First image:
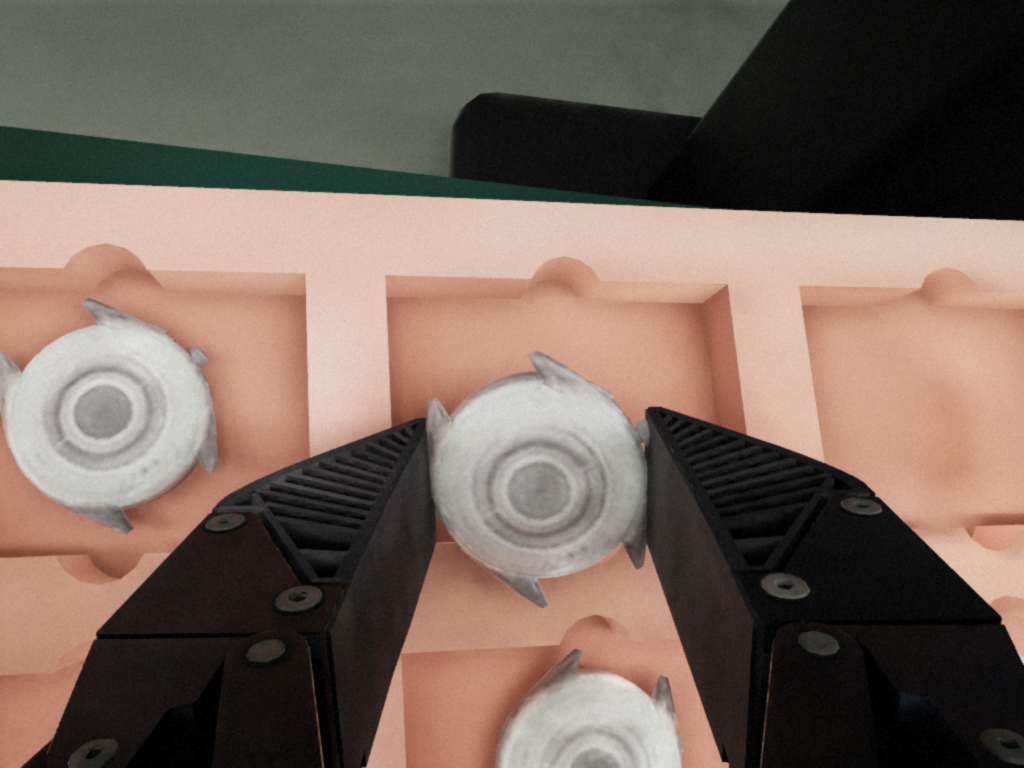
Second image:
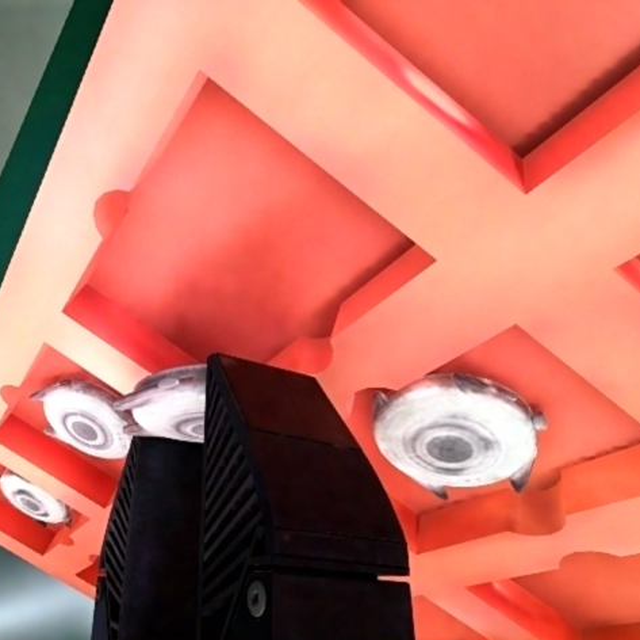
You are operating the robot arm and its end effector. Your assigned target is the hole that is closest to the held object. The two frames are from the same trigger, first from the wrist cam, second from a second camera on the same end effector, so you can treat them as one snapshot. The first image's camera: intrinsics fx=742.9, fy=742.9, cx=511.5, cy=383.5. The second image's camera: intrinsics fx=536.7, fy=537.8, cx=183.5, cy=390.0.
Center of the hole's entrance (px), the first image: (572, 405)
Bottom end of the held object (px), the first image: (538, 468)
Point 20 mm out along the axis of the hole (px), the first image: (595, 389)
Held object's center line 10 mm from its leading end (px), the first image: (538, 490)
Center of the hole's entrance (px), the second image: (213, 290)
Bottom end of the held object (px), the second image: (215, 391)
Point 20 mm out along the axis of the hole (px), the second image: (184, 339)
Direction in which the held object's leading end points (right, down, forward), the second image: [0.03, -0.94, 0.35]
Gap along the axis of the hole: 0.0166 m
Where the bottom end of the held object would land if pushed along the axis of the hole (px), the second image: (235, 350)
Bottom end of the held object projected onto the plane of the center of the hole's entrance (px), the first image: (524, 474)
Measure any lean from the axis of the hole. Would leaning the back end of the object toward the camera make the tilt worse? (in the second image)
No
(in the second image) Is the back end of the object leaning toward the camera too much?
No
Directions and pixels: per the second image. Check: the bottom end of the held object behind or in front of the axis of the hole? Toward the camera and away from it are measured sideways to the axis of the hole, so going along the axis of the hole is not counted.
Behind
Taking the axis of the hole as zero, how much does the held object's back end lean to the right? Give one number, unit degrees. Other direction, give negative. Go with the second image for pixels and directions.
25
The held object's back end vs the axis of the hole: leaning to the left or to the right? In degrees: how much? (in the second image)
Right, 25°
